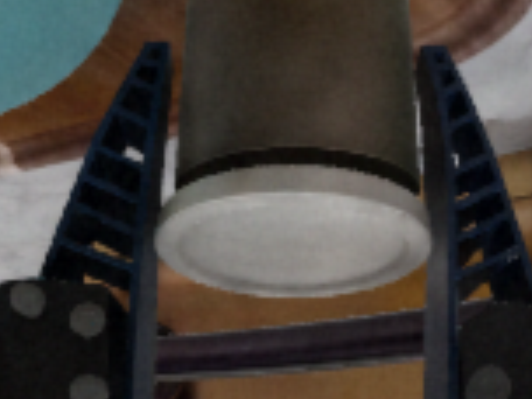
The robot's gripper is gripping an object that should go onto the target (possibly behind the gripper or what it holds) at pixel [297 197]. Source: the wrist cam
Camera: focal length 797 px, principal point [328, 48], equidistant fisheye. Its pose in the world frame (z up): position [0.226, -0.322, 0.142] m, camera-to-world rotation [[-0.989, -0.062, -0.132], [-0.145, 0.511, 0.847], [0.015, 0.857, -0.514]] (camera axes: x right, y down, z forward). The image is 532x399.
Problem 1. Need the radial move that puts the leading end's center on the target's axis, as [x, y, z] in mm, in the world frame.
[-0.5, -0.3, 0.0]

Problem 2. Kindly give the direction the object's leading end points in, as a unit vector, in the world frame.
[-0.02, 0.09, -1.00]

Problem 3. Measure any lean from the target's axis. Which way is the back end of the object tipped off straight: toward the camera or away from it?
The back end is tipped toward the camera.

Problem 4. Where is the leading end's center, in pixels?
[293, 225]

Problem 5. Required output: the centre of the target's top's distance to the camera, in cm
12.6 cm

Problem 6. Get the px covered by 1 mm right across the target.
6.4

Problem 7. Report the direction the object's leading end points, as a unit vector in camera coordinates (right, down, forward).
[-0.01, -0.81, 0.59]

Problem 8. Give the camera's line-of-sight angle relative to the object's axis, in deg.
67

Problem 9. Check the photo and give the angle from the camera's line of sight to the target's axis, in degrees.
70

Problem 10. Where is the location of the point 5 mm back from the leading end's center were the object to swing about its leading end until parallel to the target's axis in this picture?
[293, 256]

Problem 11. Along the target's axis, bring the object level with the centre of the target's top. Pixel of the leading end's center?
[293, 198]
